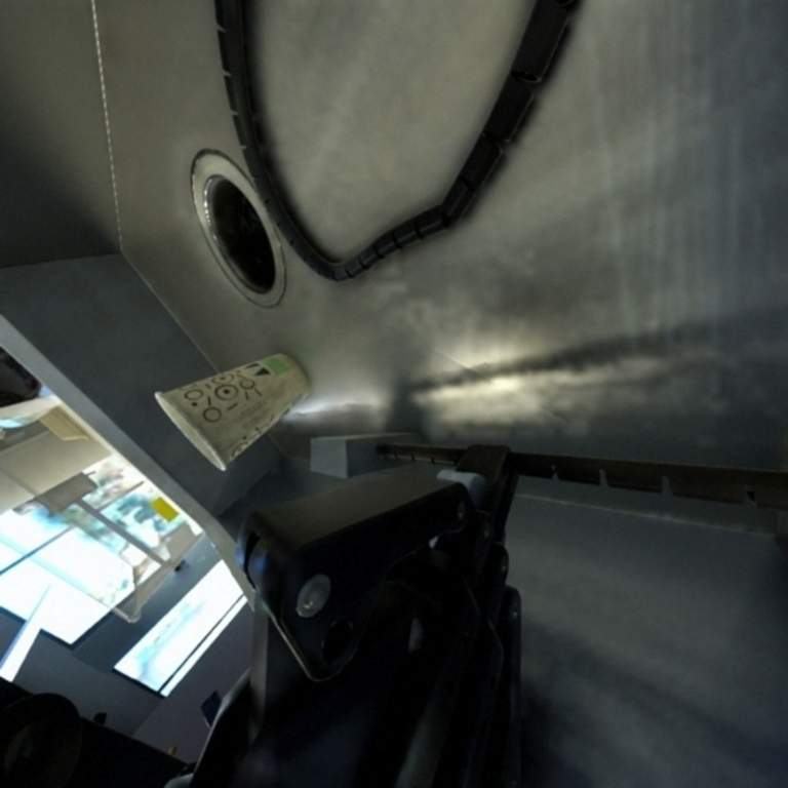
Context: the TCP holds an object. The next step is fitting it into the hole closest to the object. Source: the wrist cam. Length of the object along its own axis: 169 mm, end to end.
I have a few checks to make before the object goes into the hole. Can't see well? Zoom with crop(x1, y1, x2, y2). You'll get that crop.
crop(350, 380, 460, 490)
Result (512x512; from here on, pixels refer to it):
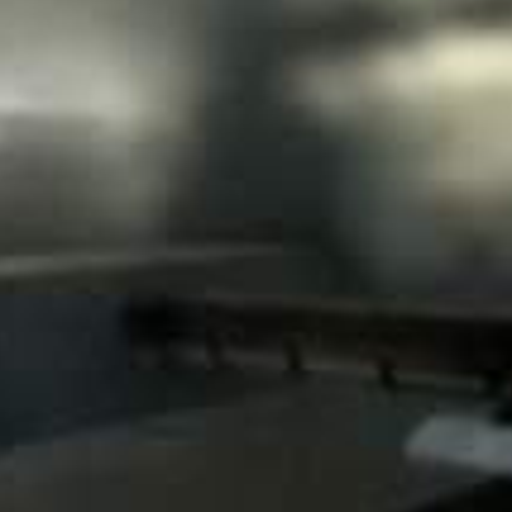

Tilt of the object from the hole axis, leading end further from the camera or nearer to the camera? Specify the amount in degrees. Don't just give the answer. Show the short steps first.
If it were straight, the object would be seen about 44° from end-on
It's seen about 43° from end-on
Its tail end leans 44 - 43 = 1° nearer to the camera, so its leading end points further from the camera
Answer: further, 1 degree

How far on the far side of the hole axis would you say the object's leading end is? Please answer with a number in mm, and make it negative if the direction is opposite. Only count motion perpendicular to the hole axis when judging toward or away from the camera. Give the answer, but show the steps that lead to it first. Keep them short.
Leading end at (166, 325), hole at (147, 325)
Gap along the axis ≈ 1.1 mm
Pushed straight in, it lands at (161, 325)
Its miss has a component of 13.5 px further from the camera
Scale that way ≈ 4.55 px/mm
Offset = 13.5 / 4.55 = 3.0 mm
Answer: 3.0

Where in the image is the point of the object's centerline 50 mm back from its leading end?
(431, 352)

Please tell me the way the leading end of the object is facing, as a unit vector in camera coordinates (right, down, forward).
[-0.71, 0.10, 0.70]

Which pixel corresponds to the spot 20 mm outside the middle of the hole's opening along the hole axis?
(241, 332)

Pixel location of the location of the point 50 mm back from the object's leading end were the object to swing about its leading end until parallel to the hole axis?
(435, 343)
